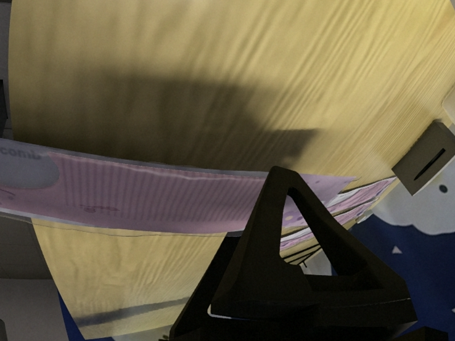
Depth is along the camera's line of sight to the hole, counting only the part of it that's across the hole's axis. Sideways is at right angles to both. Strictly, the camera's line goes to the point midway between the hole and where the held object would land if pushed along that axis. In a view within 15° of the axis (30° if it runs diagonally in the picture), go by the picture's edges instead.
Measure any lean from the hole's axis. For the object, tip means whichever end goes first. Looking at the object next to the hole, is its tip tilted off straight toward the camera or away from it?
Its tip is tilted off toward the camera.
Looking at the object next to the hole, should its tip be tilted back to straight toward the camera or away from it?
Its tip should be tilted back away from the camera.
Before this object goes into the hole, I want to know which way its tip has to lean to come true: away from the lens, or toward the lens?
Away from the lens
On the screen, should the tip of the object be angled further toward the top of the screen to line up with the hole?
Yes
